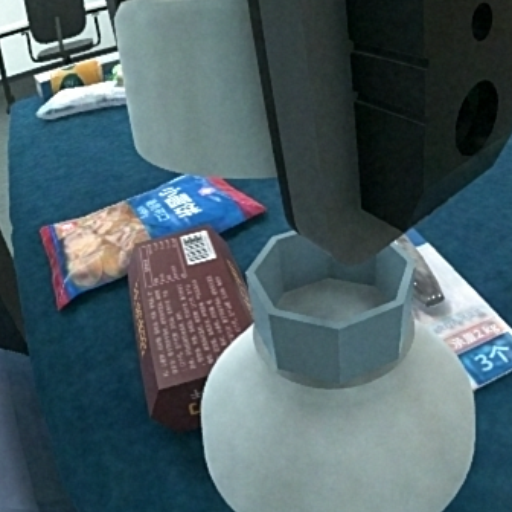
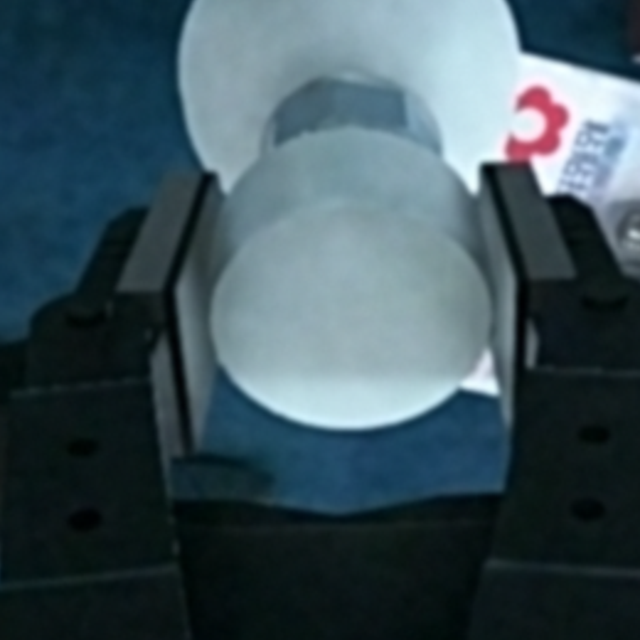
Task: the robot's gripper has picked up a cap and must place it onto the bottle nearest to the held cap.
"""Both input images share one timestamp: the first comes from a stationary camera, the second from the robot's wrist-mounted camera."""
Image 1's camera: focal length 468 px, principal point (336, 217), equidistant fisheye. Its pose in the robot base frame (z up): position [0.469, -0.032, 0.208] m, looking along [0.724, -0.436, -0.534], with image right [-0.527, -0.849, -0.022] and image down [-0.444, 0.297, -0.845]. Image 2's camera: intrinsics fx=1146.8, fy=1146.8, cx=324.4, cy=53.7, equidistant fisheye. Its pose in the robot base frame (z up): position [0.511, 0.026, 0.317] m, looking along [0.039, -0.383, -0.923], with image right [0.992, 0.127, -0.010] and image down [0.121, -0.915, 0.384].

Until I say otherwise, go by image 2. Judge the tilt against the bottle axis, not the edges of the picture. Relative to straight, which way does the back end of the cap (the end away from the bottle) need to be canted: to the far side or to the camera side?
Camera side

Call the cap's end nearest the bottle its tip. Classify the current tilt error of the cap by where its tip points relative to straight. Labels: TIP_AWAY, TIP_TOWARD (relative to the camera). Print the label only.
TIP_TOWARD

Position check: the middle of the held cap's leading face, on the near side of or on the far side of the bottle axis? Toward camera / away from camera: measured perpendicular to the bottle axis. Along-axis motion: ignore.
near side

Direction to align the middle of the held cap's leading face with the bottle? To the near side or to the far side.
far side

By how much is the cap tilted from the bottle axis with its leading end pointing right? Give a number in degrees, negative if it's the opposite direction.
0
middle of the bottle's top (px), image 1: (331, 267)
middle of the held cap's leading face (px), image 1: (269, 118)
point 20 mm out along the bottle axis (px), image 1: (328, 164)
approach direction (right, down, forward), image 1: [0.02, 0.85, 0.53]
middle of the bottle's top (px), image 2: (351, 199)
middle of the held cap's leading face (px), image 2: (349, 247)
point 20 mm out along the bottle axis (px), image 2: (353, 267)
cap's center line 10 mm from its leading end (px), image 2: (350, 291)
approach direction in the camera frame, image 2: [0.01, -0.38, 0.92]
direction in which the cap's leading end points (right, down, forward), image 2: [0.00, -0.41, 0.91]
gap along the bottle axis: 30 mm
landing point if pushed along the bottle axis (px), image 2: (347, 143)
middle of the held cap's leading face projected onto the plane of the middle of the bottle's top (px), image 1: (287, 293)

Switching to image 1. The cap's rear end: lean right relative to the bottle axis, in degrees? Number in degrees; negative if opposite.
1

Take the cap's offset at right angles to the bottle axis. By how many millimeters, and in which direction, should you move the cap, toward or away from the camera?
6 mm away from the camera

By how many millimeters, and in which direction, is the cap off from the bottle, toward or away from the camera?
6 mm toward the camera

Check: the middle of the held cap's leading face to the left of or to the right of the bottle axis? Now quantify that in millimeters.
left, 8 mm
